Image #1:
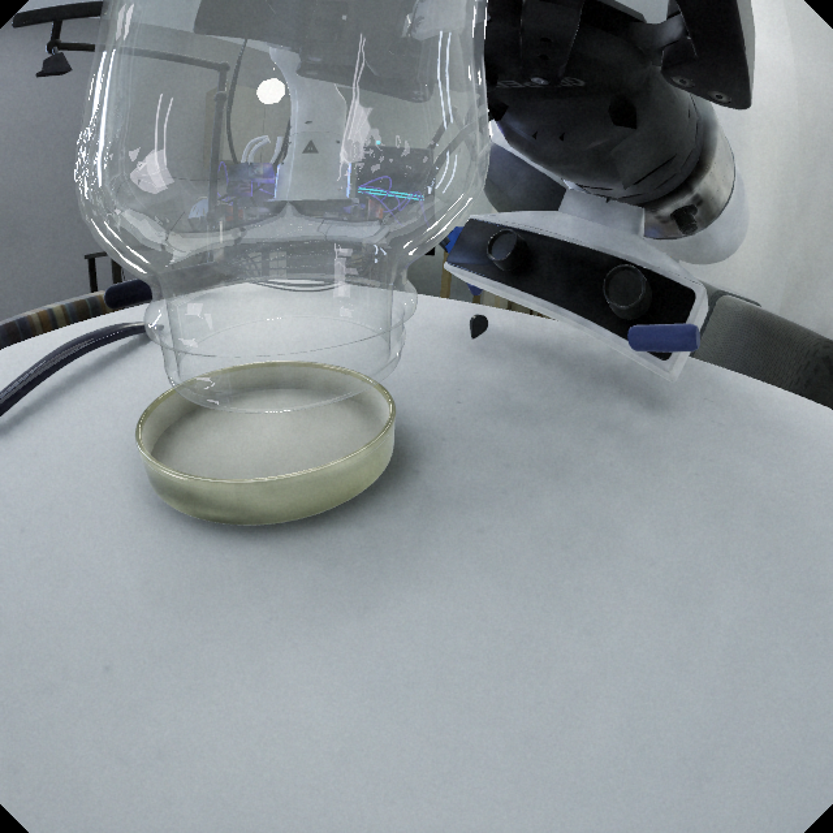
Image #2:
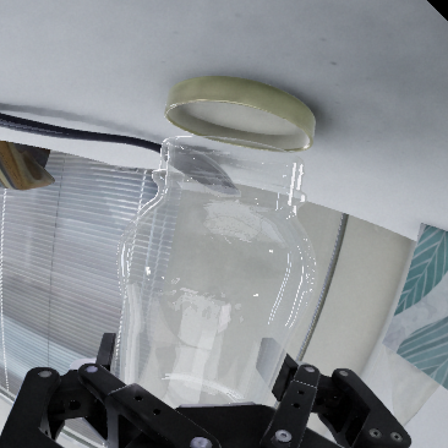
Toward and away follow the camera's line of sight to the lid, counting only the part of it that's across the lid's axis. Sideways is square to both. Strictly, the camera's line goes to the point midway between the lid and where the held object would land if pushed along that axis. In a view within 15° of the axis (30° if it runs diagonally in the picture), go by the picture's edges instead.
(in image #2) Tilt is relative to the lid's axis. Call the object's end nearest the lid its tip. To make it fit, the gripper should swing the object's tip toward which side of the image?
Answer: Right

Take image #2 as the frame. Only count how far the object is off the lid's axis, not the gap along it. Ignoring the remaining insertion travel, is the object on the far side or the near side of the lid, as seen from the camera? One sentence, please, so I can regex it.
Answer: It is on the near side.

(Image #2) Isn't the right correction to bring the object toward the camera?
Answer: No

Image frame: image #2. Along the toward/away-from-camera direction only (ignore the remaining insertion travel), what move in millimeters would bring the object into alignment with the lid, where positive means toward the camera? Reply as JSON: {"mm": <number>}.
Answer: {"mm": -7.5}

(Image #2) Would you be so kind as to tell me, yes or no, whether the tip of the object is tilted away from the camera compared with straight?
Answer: No

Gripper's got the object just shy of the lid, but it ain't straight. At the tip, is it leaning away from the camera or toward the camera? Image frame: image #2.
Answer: Toward

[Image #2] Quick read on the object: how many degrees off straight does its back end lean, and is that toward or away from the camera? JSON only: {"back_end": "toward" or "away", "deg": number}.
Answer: {"back_end": "away", "deg": 4}
